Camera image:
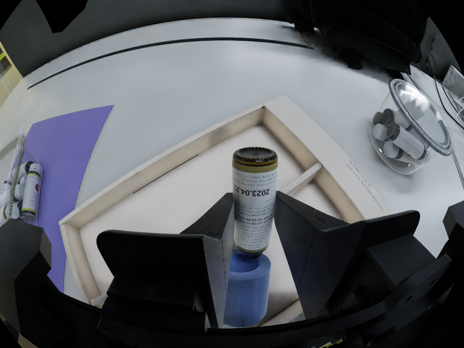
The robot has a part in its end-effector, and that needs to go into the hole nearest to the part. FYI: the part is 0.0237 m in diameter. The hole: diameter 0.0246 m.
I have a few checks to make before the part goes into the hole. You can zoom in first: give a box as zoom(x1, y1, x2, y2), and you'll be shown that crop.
zoom(180, 120, 350, 290)
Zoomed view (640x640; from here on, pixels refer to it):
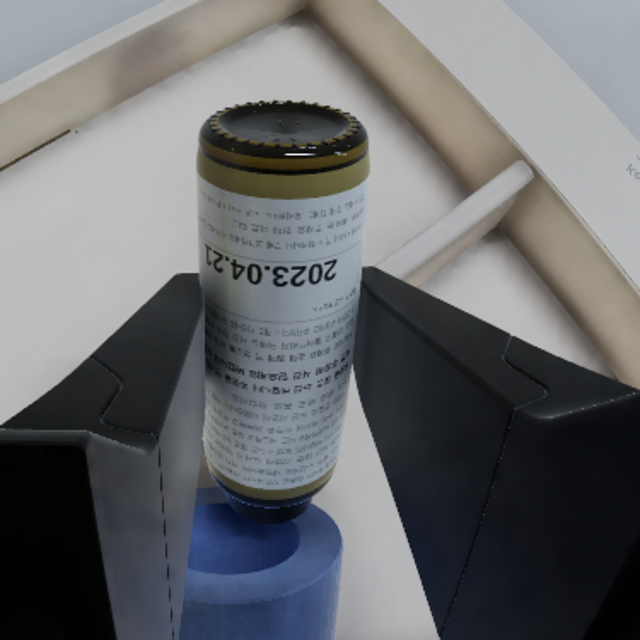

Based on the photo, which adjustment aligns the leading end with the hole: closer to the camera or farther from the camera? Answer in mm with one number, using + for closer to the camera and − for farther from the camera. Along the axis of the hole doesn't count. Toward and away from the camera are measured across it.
10.8

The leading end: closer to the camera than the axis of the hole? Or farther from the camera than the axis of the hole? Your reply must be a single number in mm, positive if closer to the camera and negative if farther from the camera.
-10.8

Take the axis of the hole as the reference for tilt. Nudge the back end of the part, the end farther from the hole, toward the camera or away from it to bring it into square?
Away from it

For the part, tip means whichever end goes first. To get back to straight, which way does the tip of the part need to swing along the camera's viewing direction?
Toward the camera

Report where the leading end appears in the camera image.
(269, 491)

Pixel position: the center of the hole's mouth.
(229, 535)

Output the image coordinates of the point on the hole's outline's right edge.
(301, 535)

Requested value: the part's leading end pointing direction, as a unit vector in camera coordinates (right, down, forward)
[0.03, 0.91, 0.41]

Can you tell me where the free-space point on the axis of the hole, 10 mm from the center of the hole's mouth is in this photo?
(229, 485)

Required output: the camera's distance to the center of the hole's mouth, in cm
12.6 cm

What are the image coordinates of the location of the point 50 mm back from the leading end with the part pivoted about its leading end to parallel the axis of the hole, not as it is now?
(272, 220)

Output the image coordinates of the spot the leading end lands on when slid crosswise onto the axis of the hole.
(229, 519)

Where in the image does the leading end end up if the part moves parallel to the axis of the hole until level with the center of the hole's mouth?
(269, 506)
